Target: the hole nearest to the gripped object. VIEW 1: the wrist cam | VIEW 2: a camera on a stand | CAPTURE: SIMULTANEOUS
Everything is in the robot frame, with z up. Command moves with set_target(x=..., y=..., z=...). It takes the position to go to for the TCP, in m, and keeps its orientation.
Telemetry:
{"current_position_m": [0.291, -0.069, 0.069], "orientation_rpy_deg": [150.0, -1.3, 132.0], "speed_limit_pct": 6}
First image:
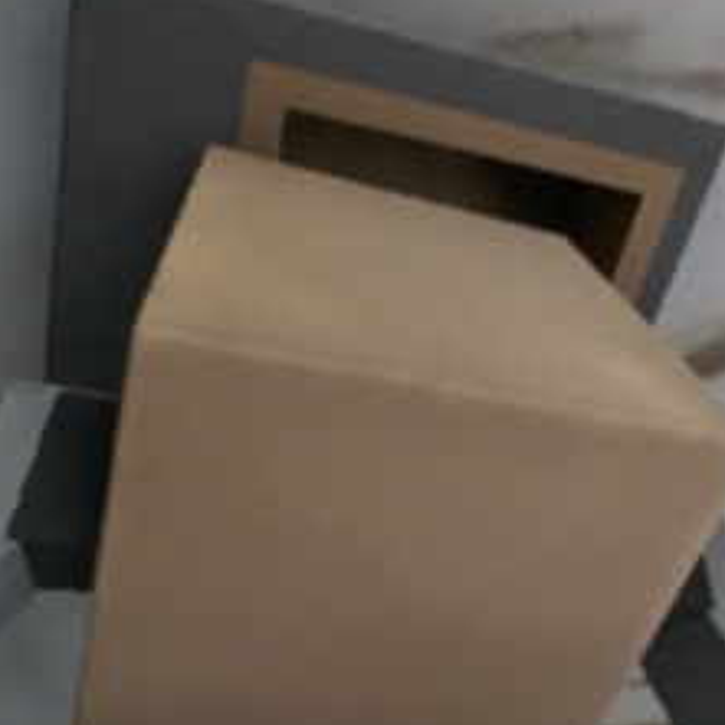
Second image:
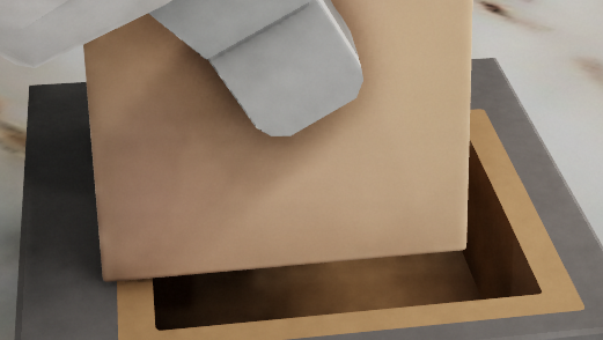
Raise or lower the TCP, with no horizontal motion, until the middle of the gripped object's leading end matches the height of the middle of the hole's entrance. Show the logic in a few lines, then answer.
Now at [0.291, -0.069, 0.069]
Move by [0.000, 0.000, -0.002]
x: 0.291 + 0.000 = 0.291
y: -0.069 + 0.000 = -0.069
z: 0.069 - 0.002 = 0.067
Answer: set_target(x=0.291, y=-0.069, z=0.067)

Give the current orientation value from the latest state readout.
[150.0, -1.3, 132.0]
